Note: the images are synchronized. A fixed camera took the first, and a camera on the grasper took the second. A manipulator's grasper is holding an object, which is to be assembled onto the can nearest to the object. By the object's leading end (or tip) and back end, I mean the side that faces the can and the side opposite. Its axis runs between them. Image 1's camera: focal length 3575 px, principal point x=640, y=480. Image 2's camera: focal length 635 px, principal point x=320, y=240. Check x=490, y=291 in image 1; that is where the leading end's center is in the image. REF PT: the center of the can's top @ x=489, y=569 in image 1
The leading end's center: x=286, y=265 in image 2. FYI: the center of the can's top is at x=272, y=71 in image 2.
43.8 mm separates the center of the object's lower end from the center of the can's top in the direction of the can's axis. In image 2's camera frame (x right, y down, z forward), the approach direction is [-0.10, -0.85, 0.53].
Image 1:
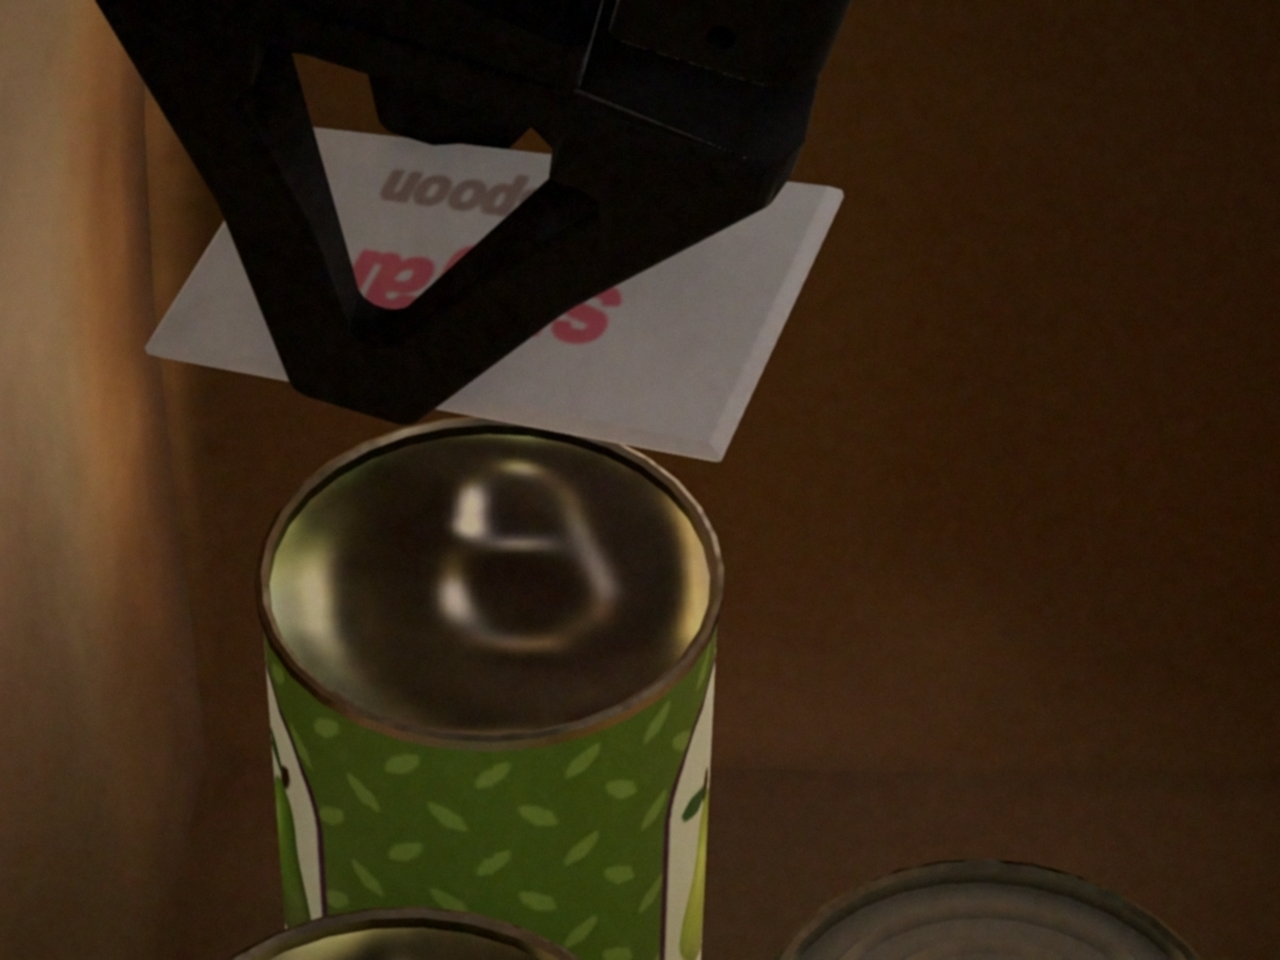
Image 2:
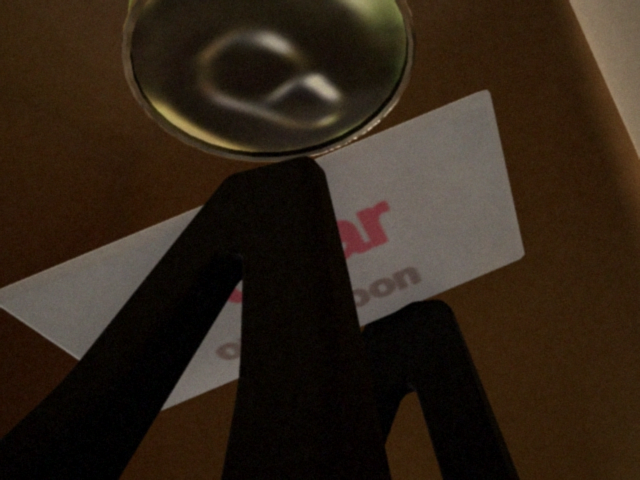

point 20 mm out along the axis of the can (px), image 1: x=488, y=447
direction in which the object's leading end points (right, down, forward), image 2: [-0.25, -0.70, 0.67]
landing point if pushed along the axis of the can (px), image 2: x=271, y=72
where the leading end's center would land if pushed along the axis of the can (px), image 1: x=494, y=568

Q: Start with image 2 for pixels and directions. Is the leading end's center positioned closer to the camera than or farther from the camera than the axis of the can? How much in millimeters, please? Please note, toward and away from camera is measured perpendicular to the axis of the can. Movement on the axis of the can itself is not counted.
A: farther, 0.4 mm

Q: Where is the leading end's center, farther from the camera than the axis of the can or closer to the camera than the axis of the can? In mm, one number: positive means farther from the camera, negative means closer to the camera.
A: 0.4

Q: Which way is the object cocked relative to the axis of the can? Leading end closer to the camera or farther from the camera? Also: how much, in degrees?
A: farther, 12°

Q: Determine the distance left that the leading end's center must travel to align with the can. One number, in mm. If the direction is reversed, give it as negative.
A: -0.3

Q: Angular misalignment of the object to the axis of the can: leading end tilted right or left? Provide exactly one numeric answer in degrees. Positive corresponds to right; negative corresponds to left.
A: -9

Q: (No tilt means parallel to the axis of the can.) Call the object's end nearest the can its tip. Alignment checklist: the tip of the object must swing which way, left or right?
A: right
